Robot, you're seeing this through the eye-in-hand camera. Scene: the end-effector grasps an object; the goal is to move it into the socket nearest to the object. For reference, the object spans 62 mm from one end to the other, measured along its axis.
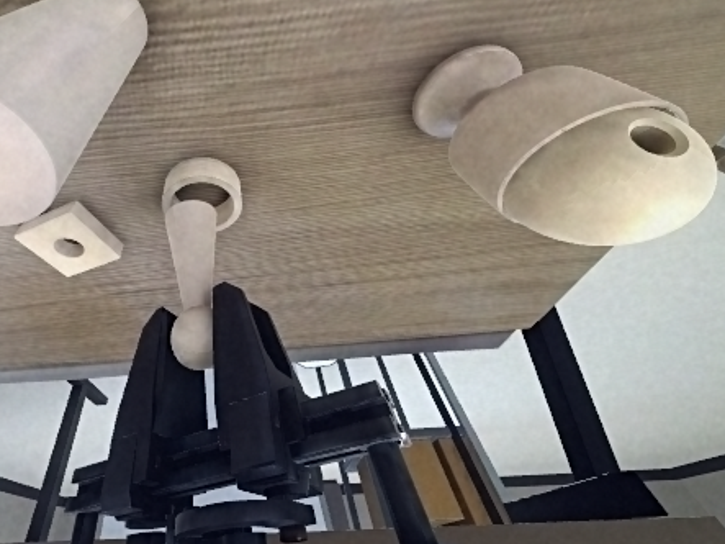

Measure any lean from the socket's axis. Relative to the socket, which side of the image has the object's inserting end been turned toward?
Left

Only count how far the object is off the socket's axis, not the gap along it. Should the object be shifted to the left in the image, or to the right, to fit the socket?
It should be shifted to the right.

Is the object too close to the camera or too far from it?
Too close

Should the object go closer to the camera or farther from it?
Farther

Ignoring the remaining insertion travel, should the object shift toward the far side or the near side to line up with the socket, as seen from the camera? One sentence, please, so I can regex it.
It should shift toward the far side.

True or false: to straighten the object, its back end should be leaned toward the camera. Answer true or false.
true
